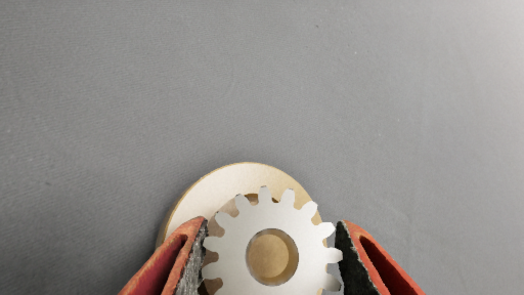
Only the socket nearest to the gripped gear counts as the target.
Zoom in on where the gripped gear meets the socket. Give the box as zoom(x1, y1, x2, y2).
zoom(150, 65, 380, 295)
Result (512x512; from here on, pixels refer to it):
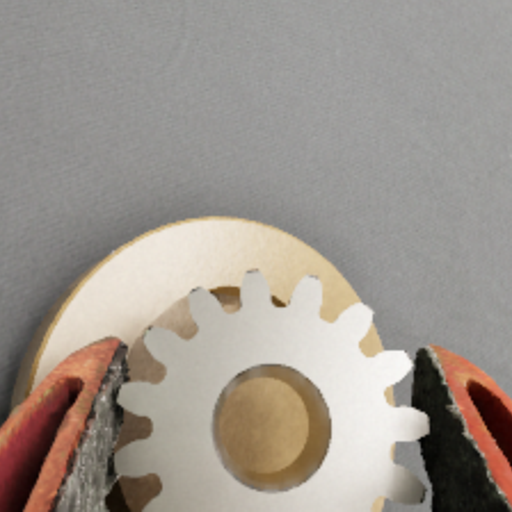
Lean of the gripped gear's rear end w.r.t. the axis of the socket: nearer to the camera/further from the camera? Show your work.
Leading end at (264, 423)
20 mm back along its center line: (269, 425)
If it were straight, that would be at (330, 434)
The difference has a component of 53.9 px nearer to the camera
At about 6.08 px/mm, that's 53.9 / 6.08 = 8.9 mm
Its rear end leans asin(8.9 / 20) = 26° that way, so its leading end points further from the camera
So: nearer
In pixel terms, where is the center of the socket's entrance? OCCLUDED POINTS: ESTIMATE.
(236, 414)
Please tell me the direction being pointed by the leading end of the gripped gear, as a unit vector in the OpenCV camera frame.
[-0.02, 0.36, 0.93]
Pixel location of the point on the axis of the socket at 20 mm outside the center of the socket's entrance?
(291, 423)
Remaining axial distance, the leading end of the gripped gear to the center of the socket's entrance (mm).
10.6 mm
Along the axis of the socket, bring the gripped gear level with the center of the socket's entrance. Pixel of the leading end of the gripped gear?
(236, 419)
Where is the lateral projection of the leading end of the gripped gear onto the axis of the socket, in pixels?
(263, 418)
